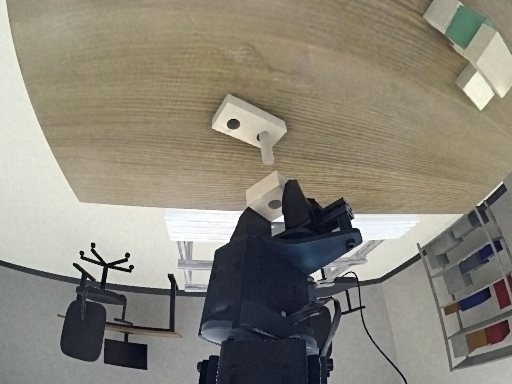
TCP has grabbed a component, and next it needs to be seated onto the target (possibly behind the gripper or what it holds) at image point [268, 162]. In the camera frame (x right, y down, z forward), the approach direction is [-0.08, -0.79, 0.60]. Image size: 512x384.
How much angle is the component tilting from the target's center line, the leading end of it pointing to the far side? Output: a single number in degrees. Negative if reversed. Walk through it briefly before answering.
Leading end at (272, 189)
10 mm back along its center line: (274, 199)
If it were straight, that would be at (274, 200)
The difference has a component of 0.9 px to the near side
At about 0.77 px/mm, that's 0.9 / 0.77 = 1.2 mm
Its rear end leans asin(1.2 / 10) = 7° that way, so its leading end points to the far side
Final answer: +7

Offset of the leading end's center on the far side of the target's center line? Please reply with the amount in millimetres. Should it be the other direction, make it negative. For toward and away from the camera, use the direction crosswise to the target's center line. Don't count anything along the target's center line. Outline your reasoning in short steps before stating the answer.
Leading end at (272, 189), target at (268, 162)
Gap along the axis ≈ 20.5 mm
Pushed straight on, it lands at (269, 170)
Its miss has a component of 7.9 px to the far side
Scale that way ≈ 0.84 px/mm
Offset = 7.9 / 0.84 = 9.4 mm
Final answer: +9.4

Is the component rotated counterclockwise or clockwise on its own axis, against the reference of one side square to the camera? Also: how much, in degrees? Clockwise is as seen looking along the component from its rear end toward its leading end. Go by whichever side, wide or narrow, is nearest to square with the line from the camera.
31° counterclockwise

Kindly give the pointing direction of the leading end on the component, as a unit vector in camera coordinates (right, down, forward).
[-0.08, -0.72, 0.69]

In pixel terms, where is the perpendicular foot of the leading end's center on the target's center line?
(272, 182)
